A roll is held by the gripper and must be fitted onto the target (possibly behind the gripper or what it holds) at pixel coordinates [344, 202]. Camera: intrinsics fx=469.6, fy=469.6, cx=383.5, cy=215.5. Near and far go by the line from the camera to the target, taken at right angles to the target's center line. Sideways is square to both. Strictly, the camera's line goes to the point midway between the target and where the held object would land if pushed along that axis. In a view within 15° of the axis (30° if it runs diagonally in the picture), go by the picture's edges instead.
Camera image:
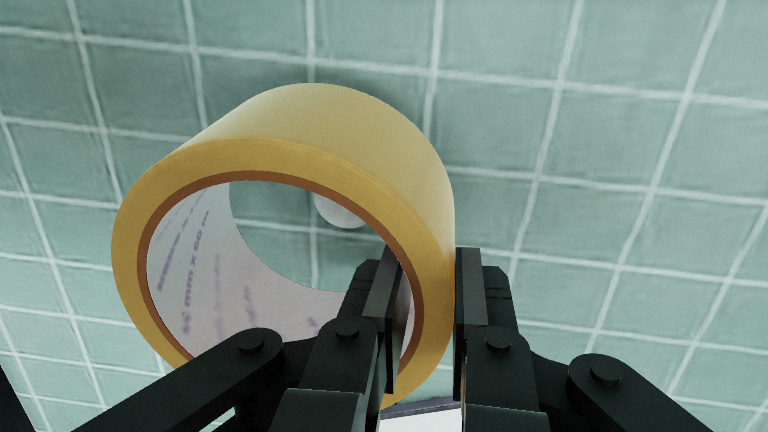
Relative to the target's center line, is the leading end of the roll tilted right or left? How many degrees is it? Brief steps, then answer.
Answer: Leading end at (325, 211)
50 mm back along its center line: (282, 295)
If it were straight, that would be at (285, 297)
The difference has a component of 3.0 px left
At about 3.63 px/mm, that's 3.0 / 3.63 = 0.8 mm
Its back end leans asin(0.8 / 50) = 1° that way, so its leading end points right
Answer: 1 degree right
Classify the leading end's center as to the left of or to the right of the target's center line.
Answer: left
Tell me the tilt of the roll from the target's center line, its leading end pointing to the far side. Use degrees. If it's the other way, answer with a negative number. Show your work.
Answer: Leading end at (325, 211)
50 mm back along its center line: (282, 295)
If it were straight, that would be at (285, 297)
The difference has a component of 1.1 px to the near side
At about 2.69 px/mm, that's 1.1 / 2.69 = 0.4 mm
Its back end leans asin(0.4 / 50) = 0° that way
Answer: 0
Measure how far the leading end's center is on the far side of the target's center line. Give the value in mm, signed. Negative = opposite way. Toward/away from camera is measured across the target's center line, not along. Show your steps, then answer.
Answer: Leading end at (325, 211), target at (344, 202)
Gap along the axis ≈ 27.7 mm
Pushed straight on, it lands at (340, 179)
Its miss has a component of 19.2 px to the near side
Scale that way ≈ 2.05 px/mm
Offset = 19.2 / 2.05 = 9.4 mm
Answer: -9.4
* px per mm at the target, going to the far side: 2.0
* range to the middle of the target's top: 20.4 cm
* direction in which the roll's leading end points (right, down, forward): [0.13, -0.48, 0.87]
